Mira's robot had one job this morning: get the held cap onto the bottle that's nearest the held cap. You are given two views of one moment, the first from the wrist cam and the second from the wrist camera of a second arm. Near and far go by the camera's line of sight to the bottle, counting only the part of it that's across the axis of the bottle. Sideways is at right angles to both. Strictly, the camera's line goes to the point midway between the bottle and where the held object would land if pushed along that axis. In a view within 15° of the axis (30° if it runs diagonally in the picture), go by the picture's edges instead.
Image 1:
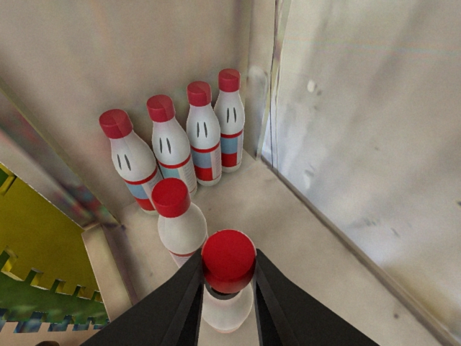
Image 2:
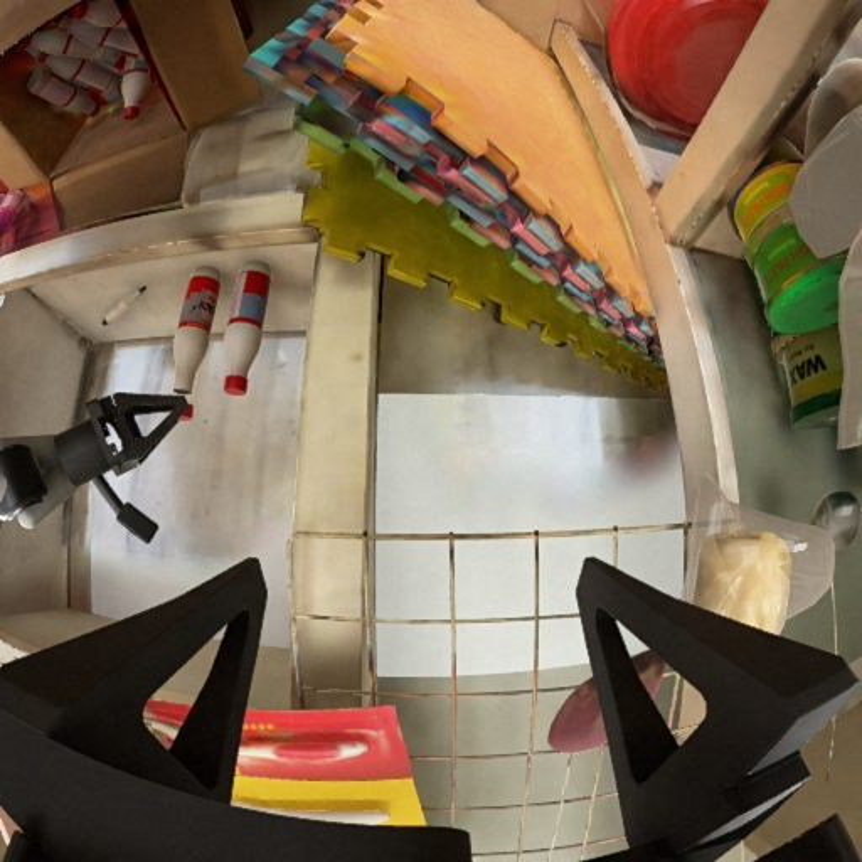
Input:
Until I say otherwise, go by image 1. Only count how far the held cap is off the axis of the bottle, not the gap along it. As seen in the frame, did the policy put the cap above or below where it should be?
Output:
Above
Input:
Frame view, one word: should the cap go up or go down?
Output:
down
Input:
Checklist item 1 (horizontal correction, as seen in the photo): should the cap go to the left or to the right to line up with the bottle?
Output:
Left
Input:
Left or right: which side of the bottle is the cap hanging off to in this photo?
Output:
right
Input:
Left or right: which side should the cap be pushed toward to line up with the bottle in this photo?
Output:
left
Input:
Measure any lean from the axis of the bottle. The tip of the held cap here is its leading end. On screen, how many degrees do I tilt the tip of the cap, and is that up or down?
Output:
6°, up
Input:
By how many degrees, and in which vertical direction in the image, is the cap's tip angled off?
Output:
6° down
